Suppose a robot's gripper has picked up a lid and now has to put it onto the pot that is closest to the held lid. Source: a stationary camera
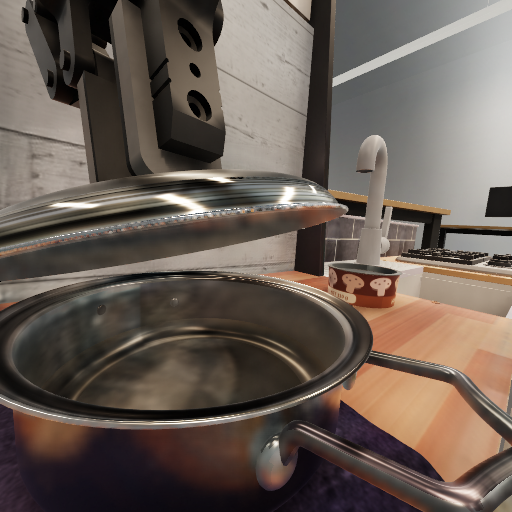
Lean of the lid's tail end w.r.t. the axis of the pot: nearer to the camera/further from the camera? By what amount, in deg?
further, 10 degrees

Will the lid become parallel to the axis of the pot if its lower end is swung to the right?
no

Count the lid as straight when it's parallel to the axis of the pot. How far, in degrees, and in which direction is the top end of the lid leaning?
13° to the left

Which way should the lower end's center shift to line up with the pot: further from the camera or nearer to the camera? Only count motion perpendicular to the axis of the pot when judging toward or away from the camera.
further

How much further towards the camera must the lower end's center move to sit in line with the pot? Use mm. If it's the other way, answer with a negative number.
-3.7

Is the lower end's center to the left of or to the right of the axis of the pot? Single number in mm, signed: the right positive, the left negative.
-6.1

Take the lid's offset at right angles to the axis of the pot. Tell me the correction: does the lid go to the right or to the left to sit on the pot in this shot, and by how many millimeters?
To the right, 6.1 millimeters

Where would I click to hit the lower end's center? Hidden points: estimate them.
[183, 248]

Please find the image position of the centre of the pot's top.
[202, 305]

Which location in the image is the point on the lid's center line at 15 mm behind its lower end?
[173, 197]

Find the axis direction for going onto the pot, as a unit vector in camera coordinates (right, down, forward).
[-0.06, 0.99, 0.12]

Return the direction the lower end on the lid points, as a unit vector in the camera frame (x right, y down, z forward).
[0.19, 0.98, 0.02]

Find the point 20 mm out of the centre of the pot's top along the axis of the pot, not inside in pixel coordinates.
[204, 243]

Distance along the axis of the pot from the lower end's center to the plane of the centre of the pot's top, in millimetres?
18.4 mm

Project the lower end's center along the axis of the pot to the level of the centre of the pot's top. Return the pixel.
[182, 310]

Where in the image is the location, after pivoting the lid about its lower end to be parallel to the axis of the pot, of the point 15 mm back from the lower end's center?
[184, 195]
